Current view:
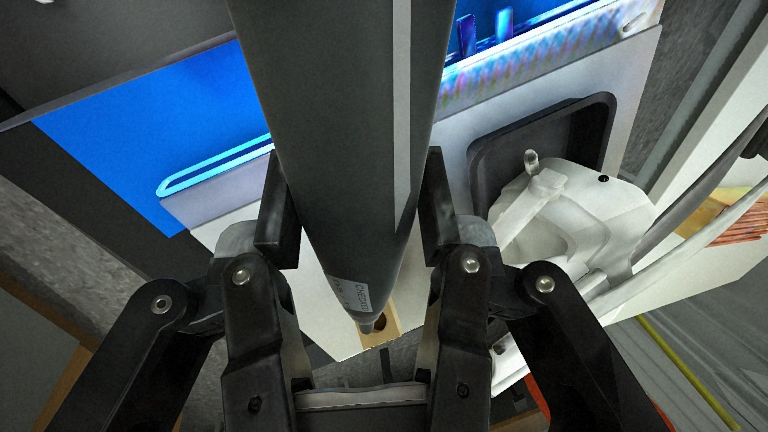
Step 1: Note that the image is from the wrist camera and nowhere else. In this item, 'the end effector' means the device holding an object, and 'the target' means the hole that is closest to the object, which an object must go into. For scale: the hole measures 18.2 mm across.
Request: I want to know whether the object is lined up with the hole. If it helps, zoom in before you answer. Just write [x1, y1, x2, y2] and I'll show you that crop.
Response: [290, 270, 420, 400]
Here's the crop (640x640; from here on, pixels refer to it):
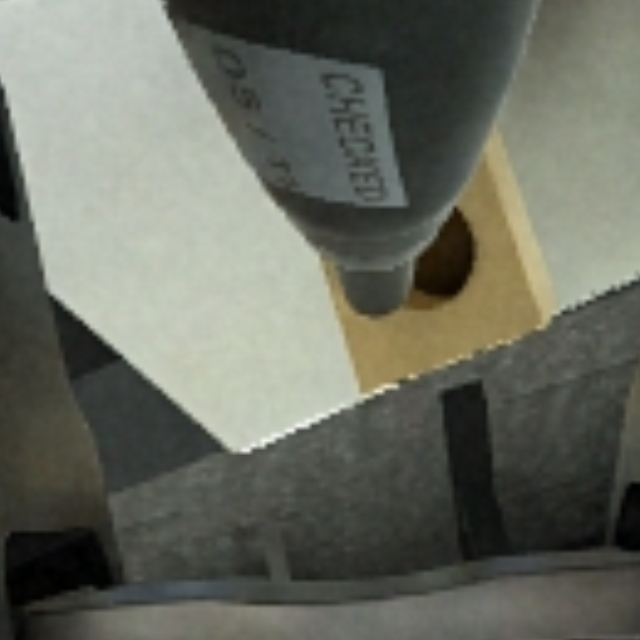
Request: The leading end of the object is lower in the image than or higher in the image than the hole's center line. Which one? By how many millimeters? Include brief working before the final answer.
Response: Leading end at (376, 283), hole at (421, 251)
Gap along the axis ≈ 28.7 mm
Pushed straight in, it lands at (406, 272)
Its miss has a component of 20.8 px down in the image
Scale that way ≈ 6.45 px/mm
Offset = 20.8 / 6.45 = 3.2 mm
=> 3.2 mm lower
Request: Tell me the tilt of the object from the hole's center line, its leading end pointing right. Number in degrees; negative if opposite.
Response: -7
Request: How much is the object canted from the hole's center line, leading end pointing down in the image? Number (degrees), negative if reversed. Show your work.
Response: Leading end at (376, 283)
50 mm back along its center line: (367, 122)
If it were straight, that would be at (298, 311)
The difference has a component of 188.3 px up in the image
At about 9.12 px/mm, that's 188.3 / 9.12 = 20.6 mm
Its back end leans asin(20.6 / 50) = 24° that way, so its leading end points down in the image
=> 24
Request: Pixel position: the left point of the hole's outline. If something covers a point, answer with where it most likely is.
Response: (366, 251)
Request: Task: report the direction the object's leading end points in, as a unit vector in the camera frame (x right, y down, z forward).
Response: [-0.02, 0.67, 0.74]
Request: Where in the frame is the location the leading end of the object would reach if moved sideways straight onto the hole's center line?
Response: (392, 259)
